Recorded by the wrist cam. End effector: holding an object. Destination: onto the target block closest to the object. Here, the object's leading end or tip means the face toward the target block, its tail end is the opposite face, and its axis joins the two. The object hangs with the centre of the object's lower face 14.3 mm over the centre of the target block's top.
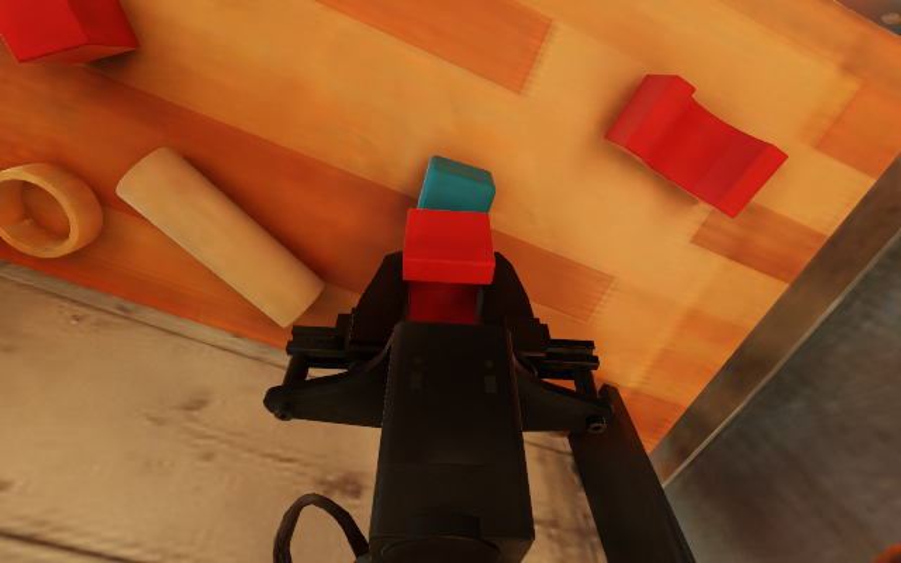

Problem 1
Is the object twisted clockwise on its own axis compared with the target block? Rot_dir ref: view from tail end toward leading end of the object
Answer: No

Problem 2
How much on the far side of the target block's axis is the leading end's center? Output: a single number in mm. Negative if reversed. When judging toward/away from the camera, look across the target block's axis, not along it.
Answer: 6.0

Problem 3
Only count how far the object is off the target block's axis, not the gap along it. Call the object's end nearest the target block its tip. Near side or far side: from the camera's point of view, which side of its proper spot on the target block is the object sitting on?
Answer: Far side

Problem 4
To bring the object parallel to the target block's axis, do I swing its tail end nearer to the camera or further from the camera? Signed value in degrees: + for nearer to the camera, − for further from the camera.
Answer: 17

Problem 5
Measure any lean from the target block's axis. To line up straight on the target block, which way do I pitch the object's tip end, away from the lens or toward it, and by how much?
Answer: Away from the lens, 17°

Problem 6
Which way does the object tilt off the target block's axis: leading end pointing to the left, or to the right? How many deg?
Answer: 0°

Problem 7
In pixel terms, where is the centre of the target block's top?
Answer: [443, 245]

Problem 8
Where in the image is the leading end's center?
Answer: [443, 271]

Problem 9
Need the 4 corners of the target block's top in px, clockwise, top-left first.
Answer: [429, 168], [497, 189], [455, 310], [394, 295]

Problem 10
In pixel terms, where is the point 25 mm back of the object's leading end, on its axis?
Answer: [443, 316]

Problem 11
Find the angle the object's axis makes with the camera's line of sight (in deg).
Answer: 41°

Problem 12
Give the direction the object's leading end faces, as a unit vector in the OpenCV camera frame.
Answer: [-0.01, -0.68, 0.73]

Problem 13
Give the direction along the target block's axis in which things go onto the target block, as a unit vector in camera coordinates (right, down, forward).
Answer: [-0.01, -0.44, 0.90]

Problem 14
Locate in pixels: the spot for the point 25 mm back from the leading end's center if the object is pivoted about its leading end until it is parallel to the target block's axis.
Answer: [443, 301]

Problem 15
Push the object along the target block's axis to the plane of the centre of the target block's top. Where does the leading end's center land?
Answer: [443, 258]

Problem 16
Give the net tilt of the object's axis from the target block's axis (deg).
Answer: 17°
